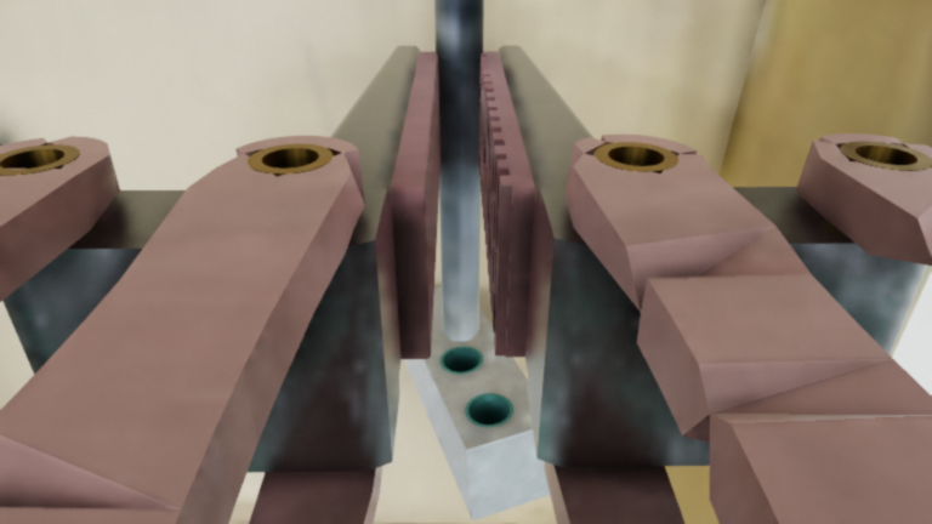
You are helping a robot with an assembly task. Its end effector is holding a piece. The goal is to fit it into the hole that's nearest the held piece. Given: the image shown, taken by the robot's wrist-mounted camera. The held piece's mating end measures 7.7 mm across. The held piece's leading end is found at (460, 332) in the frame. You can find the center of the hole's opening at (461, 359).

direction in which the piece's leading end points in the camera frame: [0.00, 0.82, 0.57]
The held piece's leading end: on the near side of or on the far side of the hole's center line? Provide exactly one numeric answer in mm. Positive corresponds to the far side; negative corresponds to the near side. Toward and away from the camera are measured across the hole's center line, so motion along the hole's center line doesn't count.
-3.2
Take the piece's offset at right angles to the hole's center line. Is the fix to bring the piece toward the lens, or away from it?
Away from the lens, 3.2 mm.
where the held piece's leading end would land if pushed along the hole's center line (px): (463, 368)
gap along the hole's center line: 10.1 mm
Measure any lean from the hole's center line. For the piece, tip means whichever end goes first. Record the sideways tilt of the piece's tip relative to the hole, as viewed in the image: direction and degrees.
Left, 3.5°
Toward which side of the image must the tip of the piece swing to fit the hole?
Right
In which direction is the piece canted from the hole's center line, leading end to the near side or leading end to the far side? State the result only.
far side
